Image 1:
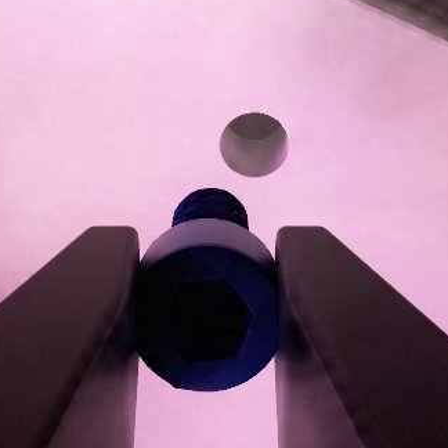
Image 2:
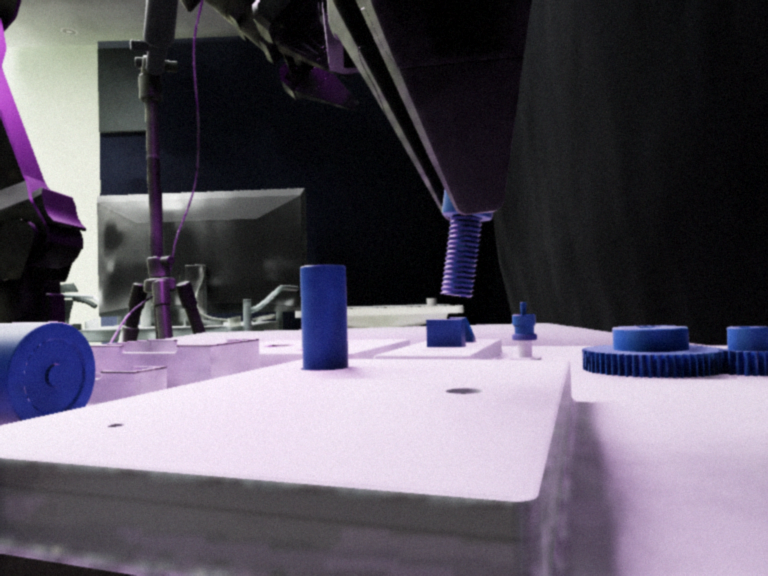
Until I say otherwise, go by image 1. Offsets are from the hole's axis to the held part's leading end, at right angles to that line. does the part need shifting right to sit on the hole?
yes

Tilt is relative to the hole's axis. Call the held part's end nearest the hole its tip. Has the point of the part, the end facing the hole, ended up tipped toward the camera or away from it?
Away from it
